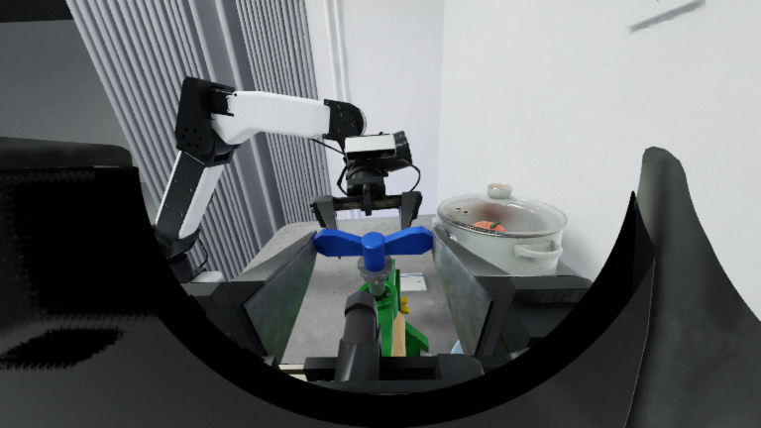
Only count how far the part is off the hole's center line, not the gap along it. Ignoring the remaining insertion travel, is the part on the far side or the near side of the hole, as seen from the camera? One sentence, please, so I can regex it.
It is on the near side.
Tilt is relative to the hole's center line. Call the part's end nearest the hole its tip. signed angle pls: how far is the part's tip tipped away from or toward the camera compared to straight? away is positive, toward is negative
+15°
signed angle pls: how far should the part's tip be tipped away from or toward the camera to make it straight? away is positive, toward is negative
-15°
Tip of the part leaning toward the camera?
No
